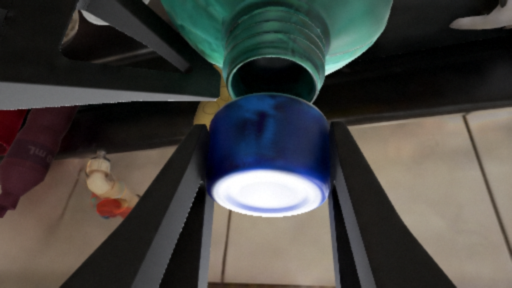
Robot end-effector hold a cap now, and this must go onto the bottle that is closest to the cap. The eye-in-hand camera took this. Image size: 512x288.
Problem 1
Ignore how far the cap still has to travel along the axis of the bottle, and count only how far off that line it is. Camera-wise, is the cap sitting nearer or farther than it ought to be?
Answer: farther
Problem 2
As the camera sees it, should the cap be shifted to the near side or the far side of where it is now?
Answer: the near side
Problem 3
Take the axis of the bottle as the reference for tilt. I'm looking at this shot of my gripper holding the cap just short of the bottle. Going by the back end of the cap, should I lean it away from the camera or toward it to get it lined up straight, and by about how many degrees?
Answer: Away from the camera, 2°
